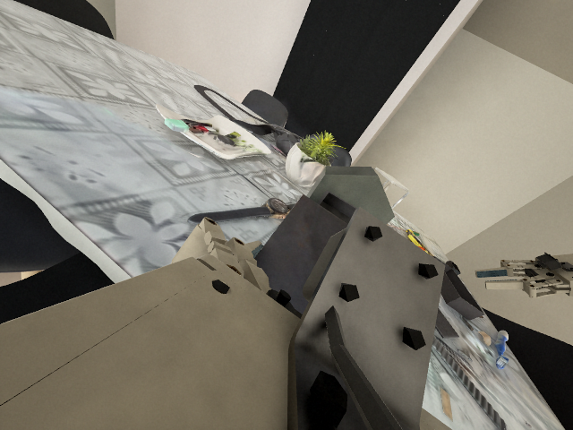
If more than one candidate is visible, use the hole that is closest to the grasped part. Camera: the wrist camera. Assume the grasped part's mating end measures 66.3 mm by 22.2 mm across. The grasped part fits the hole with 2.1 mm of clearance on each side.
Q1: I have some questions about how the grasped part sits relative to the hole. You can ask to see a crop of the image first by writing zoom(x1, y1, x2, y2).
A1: zoom(250, 150, 410, 310)
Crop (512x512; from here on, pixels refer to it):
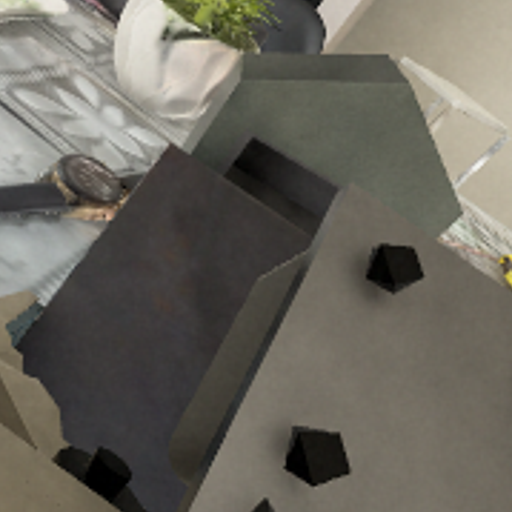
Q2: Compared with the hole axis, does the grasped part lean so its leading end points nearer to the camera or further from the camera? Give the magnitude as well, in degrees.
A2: 6° nearer
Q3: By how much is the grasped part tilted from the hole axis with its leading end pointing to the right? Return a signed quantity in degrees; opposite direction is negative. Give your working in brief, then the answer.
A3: Leading end at (229, 208)
50 mm back along its center line: (182, 297)
If it were straight, that would be at (222, 288)
The difference has a component of 41.4 px to the left
At about 3.24 px/mm, that's 41.4 / 3.24 = 12.8 mm
Its tail end leans asin(12.8 / 50) = 15° that way, so its leading end points to the right
Final answer: 15
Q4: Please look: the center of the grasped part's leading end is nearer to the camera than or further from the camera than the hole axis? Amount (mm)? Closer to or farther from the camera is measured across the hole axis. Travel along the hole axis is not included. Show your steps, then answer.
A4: Leading end at (229, 208), hole at (305, 203)
Gap along the axis ≈ 27.4 mm
Pushed straight in, it lands at (232, 177)
Its miss has a component of 29.4 px nearer to the camera
Scale that way ≈ 2.12 px/mm
Offset = 29.4 / 2.12 = 13.9 mm
Final answer: 13.9 mm nearer
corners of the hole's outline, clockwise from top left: (252, 136), (398, 223), (354, 266), (216, 184)
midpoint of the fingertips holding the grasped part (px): (124, 397)
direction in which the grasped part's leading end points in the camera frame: [0.44, -0.56, 0.70]
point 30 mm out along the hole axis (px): (311, 242)
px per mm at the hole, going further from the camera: 2.1
